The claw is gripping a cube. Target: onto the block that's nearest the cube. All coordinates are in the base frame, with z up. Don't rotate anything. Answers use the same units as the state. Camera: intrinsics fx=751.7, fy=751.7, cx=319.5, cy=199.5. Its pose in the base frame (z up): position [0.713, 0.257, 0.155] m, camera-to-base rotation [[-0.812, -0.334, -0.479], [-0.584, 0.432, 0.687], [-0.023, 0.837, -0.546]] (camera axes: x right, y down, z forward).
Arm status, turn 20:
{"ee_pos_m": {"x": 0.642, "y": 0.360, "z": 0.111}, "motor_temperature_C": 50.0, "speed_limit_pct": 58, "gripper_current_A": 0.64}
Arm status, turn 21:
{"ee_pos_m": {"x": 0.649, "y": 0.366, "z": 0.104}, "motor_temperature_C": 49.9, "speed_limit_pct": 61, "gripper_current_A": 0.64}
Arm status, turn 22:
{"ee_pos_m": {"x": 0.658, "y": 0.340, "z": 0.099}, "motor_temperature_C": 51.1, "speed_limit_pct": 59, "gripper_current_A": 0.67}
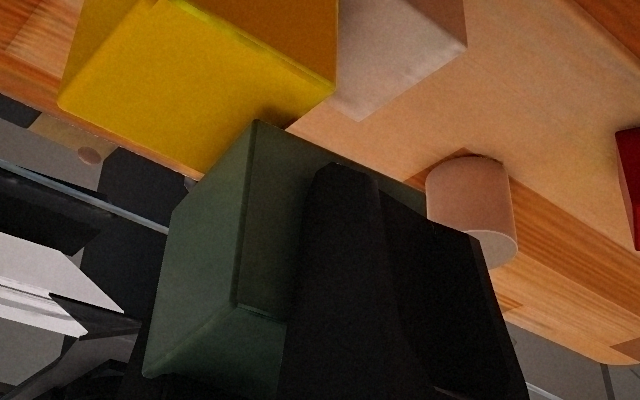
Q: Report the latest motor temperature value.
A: 51.1 C

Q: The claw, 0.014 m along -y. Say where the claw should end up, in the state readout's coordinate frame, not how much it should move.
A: {"x": 0.658, "y": 0.326, "z": 0.099}

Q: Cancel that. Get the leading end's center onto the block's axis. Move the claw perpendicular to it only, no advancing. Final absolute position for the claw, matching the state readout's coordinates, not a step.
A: {"x": 0.651, "y": 0.335, "z": 0.099}
